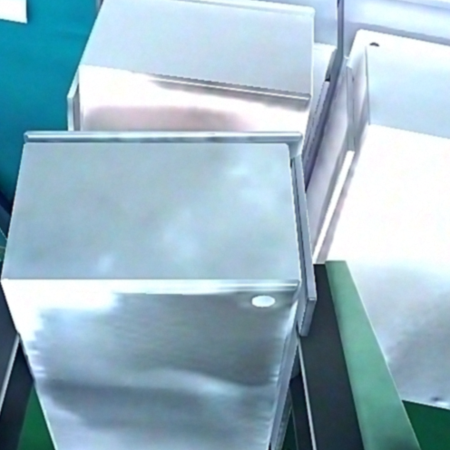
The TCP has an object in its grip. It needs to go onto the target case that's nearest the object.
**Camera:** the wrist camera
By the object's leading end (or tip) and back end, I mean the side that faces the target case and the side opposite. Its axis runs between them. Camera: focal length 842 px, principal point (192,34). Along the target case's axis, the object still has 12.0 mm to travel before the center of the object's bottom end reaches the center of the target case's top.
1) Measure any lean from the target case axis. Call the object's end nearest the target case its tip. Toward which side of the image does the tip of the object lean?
Left

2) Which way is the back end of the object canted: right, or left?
It's canted right.

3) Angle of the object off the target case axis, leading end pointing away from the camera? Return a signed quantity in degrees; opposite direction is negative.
-8

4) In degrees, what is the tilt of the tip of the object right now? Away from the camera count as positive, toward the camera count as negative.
-8°

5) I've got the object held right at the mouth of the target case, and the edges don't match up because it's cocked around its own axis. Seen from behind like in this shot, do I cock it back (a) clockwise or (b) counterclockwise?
a

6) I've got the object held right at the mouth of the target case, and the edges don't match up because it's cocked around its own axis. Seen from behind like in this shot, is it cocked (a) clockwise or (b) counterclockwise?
b

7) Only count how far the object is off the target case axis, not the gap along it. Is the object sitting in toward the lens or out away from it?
in

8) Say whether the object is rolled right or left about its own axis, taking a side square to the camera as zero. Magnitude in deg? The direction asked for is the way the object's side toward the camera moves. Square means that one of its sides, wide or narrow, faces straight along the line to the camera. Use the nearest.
2° left

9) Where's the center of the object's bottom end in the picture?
(168,268)

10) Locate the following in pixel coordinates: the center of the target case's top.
(174,235)

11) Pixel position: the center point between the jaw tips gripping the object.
(163,291)

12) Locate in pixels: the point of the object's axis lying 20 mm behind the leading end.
(166,351)

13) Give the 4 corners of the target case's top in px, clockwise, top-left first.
(61,67), (309,101), (259,364), (74,334)

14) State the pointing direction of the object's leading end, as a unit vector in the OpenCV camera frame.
[0.00, -0.72, 0.70]

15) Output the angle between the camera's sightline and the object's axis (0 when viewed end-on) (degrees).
61

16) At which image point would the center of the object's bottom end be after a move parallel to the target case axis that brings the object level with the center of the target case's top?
(176,229)

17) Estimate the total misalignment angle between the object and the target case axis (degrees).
12
